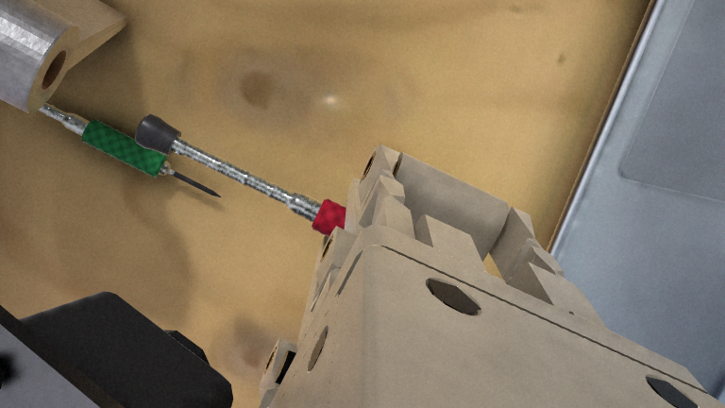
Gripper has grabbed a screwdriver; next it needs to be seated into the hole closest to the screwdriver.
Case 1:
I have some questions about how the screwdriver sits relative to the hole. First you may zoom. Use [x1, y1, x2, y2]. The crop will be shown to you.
[0, 0, 350, 350]
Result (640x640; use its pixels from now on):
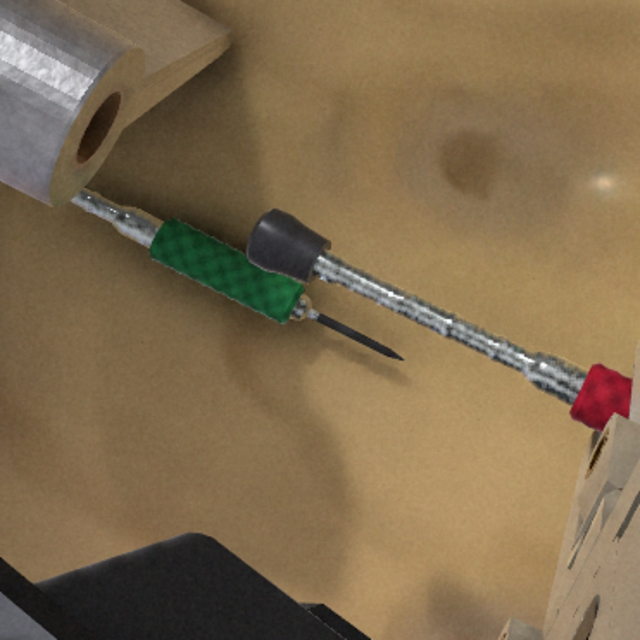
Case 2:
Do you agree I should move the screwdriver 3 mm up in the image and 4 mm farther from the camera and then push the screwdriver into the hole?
Not yet. Tilt the screwdriver's back end 11° farther from the camera, pivoting on its leading end. Then make that move, and push it straight in.
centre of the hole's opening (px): (99, 127)
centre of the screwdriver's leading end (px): (259, 233)
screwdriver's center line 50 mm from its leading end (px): (557, 377)
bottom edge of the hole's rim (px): (78, 164)
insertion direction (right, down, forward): [-0.85, -0.46, -0.25]
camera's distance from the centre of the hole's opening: 19.7 cm
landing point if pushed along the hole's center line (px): (83, 141)
